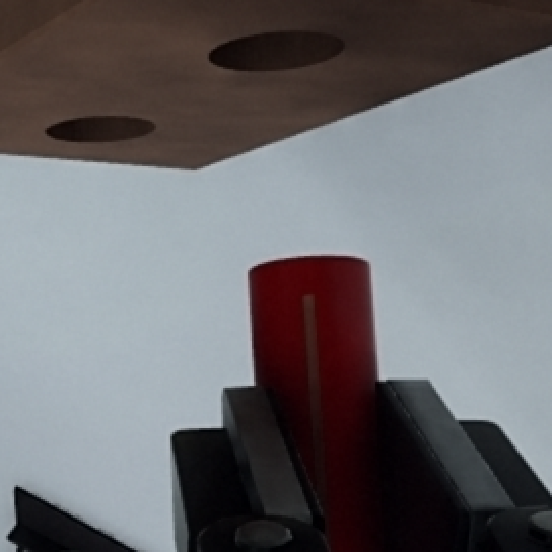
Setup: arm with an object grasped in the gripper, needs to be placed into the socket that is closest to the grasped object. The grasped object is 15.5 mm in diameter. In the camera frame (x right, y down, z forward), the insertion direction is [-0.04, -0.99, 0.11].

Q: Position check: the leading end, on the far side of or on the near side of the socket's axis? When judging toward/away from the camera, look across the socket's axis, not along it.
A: far side
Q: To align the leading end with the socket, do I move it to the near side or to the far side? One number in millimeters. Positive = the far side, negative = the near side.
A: -10.5
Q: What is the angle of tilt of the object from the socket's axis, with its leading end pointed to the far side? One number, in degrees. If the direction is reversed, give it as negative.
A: 3
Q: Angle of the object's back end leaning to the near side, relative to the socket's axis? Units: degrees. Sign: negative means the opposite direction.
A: 3
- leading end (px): (308, 266)
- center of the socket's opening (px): (275, 52)
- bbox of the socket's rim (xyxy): [207, 31, 344, 71]
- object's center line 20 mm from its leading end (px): (319, 423)
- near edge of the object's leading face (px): (308, 254)
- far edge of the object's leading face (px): (308, 277)
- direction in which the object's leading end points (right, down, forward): [-0.03, -0.98, 0.17]
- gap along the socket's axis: 25.2 mm
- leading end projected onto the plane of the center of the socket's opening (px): (296, 73)
